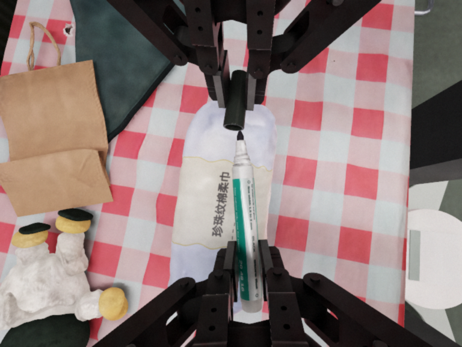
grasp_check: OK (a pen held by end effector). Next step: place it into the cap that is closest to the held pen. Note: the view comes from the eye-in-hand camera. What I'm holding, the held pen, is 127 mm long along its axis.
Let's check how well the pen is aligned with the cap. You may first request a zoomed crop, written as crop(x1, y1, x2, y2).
crop(180, 100, 280, 200)
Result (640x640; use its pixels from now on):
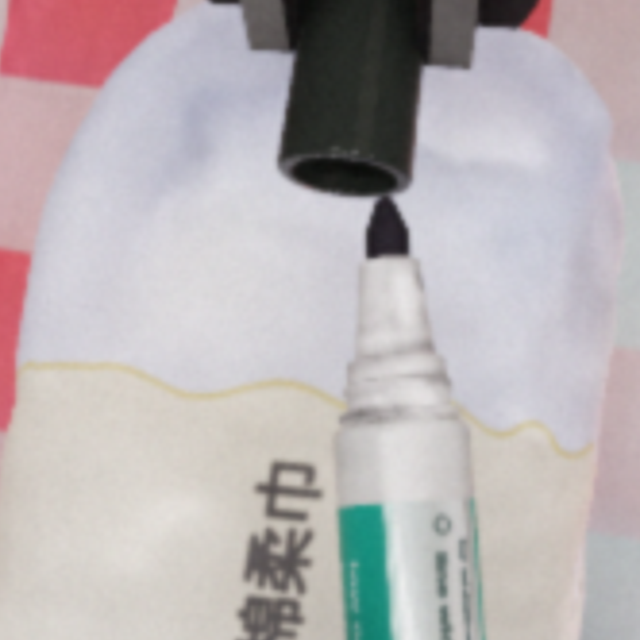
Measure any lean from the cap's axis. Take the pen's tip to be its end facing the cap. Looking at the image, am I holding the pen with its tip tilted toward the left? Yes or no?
Yes
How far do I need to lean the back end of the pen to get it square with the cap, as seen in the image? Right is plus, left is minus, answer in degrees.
-11°
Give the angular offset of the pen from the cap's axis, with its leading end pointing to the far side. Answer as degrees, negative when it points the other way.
-3
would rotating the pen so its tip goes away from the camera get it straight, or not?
yes
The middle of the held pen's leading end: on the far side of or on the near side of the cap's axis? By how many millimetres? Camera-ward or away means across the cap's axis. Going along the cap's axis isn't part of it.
5.1 mm to the near side
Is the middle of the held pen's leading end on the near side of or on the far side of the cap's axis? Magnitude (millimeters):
5.1 mm to the near side
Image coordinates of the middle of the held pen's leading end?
(384, 197)
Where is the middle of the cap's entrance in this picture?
(344, 176)
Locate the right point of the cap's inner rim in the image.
(397, 183)
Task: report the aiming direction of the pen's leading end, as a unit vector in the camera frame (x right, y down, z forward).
[-0.07, -1.00, 0.06]
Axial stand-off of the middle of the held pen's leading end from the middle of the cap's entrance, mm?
3.6 mm
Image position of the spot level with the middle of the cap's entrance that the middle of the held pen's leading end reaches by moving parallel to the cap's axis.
(388, 168)
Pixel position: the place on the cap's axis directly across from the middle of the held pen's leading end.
(340, 205)
